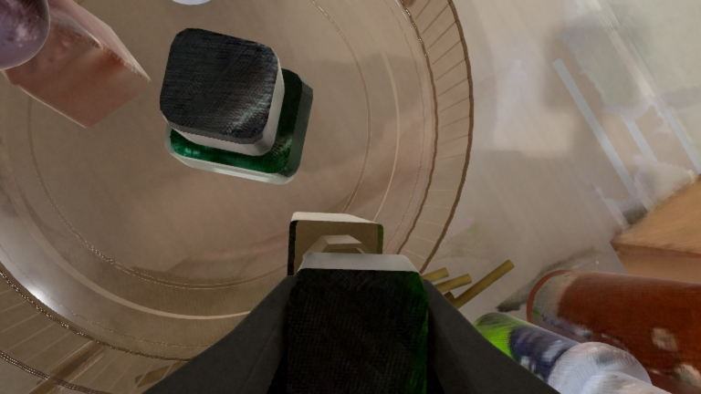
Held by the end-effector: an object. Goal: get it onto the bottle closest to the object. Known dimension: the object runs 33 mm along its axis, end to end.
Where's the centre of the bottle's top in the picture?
[346, 284]
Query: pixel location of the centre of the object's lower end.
[355, 312]
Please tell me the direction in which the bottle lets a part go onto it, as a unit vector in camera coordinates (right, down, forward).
[-0.13, 0.01, 0.99]
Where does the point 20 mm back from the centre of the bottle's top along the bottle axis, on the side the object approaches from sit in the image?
[356, 299]
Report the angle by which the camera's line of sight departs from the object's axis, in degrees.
13.3°
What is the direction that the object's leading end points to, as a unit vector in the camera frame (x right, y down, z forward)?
[0.00, 0.01, 1.00]
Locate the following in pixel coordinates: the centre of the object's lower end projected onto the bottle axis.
[348, 286]
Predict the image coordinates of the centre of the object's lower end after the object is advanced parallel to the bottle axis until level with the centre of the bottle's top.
[353, 309]
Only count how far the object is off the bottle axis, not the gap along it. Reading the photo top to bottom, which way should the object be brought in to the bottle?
Toward the top
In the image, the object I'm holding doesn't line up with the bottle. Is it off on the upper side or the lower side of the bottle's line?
lower
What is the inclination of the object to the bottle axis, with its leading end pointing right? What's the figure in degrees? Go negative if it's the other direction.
7.2
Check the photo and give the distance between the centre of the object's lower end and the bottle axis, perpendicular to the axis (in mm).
7 mm
